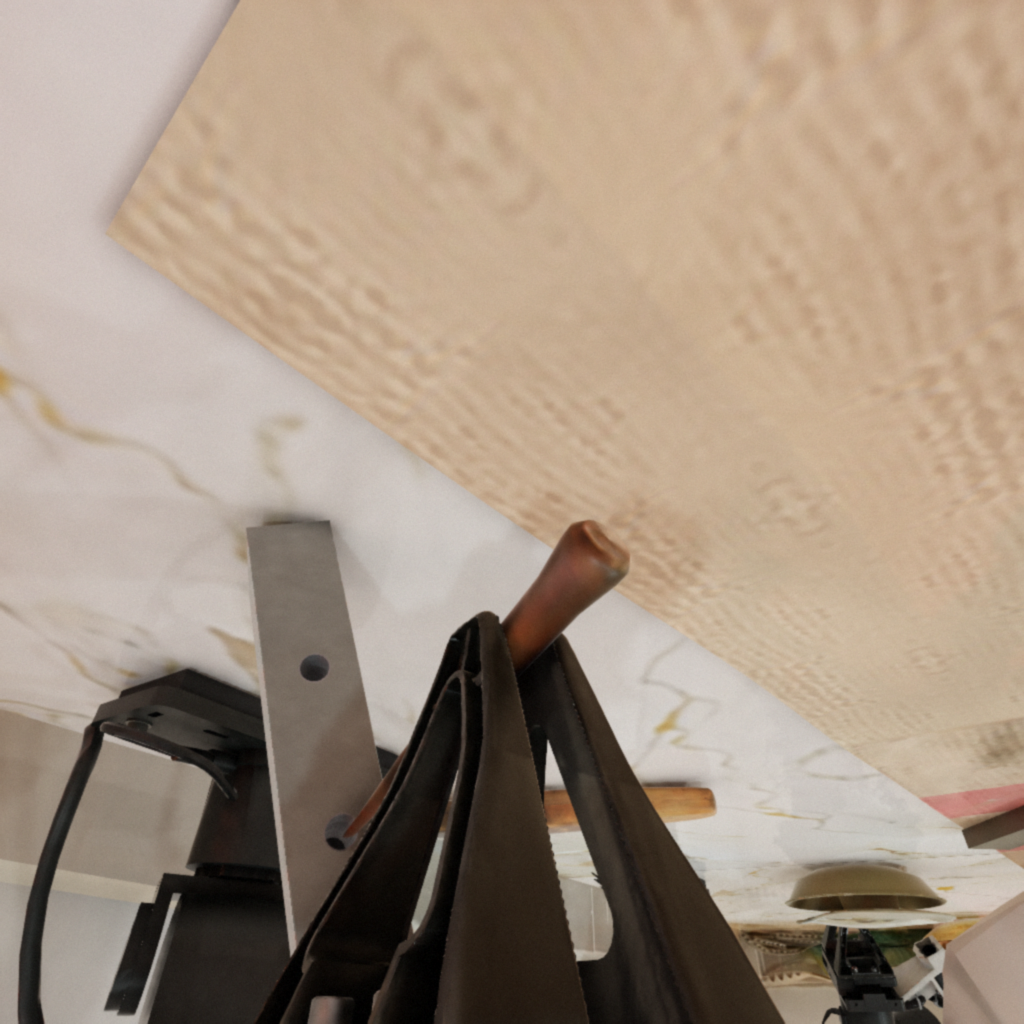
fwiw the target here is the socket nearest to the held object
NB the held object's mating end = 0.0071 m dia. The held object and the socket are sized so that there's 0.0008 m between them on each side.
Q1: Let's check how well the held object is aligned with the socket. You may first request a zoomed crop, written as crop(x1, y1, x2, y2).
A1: crop(300, 770, 410, 880)
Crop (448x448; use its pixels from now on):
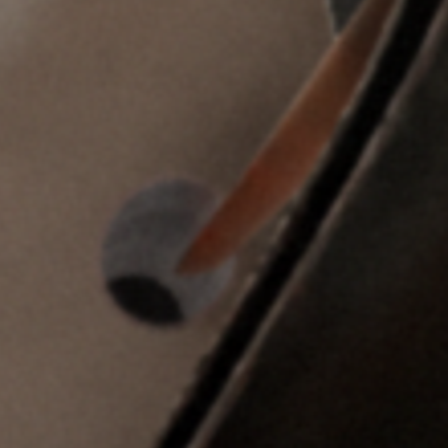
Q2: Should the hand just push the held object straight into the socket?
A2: Not yet. Swing the held object's back end 17° to the left and 19° toward the bottom of the picture, pivoting on its leading end. Shift the held object 0.16 cm to the left and 0.16 cm toward the top of the picture. Then slide it straight in.
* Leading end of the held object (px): (195, 270)
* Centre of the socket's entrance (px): (169, 251)
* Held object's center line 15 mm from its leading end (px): (303, 147)
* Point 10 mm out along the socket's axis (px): (184, 221)
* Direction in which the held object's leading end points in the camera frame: [-0.56, 0.72, 0.41]
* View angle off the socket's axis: 10°
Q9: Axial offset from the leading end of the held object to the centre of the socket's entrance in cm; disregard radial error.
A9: Unclear when looking along the axis: about 0.00 to 1.50 cm. A look from the side would help.
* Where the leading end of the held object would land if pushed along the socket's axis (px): (189, 279)
